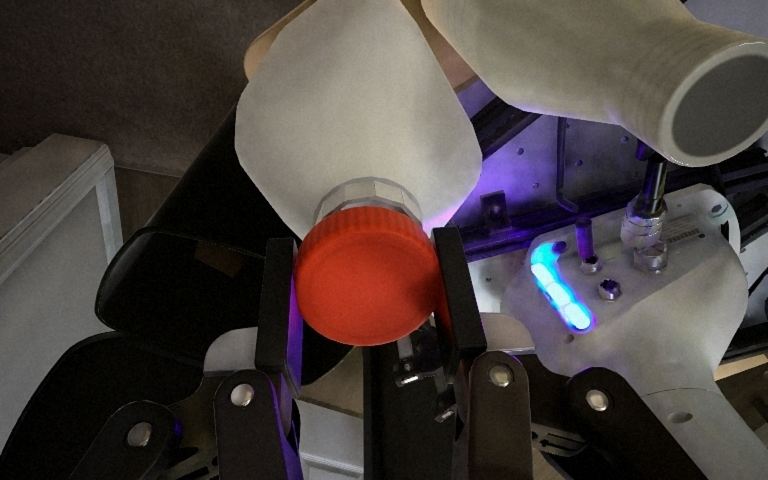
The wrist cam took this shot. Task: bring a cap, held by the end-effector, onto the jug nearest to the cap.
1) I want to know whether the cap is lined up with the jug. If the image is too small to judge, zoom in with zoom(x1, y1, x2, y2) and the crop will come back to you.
zoom(240, 150, 490, 400)
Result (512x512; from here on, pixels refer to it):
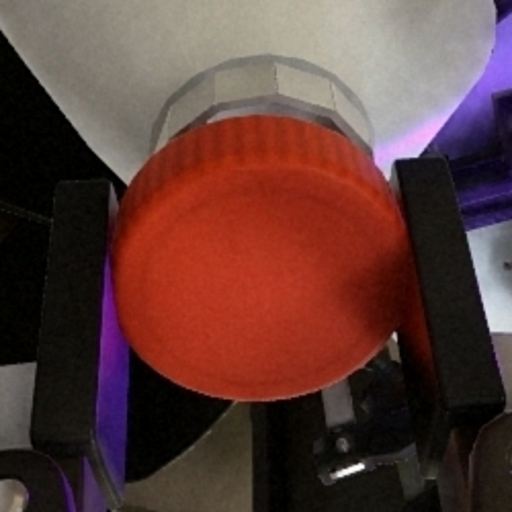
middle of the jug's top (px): (267, 193)
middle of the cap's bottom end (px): (258, 236)
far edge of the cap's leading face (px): (266, 344)
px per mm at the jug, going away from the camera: 5.3
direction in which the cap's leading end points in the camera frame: [-0.08, -0.51, 0.86]
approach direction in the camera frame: [-0.07, -0.59, 0.81]
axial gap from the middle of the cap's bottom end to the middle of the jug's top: 10 mm
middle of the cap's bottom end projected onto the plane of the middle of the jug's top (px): (256, 193)
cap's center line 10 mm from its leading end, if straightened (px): (261, 285)
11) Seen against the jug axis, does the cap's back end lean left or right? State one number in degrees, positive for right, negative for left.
0.8
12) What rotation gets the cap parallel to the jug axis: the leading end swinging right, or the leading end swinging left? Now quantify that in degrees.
right, 0.8°
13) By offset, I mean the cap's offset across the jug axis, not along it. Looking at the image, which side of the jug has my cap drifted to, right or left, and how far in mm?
Left, 2 mm
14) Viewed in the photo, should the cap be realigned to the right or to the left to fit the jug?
Right
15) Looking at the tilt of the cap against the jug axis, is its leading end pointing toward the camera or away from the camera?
away
